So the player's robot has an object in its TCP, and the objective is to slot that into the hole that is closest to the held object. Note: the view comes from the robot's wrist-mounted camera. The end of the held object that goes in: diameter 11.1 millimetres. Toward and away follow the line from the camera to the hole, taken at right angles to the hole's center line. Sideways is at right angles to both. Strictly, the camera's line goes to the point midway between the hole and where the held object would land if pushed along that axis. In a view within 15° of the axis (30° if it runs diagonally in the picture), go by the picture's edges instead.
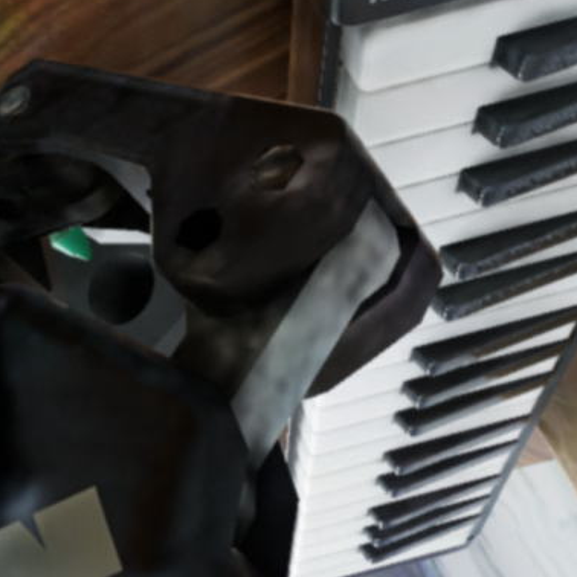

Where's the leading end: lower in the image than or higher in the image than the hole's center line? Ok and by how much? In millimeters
Higher, 2.0 mm
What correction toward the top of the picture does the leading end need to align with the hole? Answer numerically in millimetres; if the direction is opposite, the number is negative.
-2.0
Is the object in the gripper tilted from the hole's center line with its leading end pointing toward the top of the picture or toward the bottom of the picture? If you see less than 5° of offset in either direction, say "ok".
Down
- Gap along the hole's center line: 3.2 mm
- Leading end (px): (89, 256)
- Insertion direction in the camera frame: [0.58, 0.42, 0.70]
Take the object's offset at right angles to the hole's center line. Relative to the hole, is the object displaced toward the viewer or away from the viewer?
Away from the viewer
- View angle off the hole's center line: 39°
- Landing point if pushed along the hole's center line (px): (97, 261)
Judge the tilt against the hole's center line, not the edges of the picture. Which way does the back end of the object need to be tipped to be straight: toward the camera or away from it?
The back end needs to be tipped toward the camera.
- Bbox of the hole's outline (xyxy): [88, 251, 154, 325]
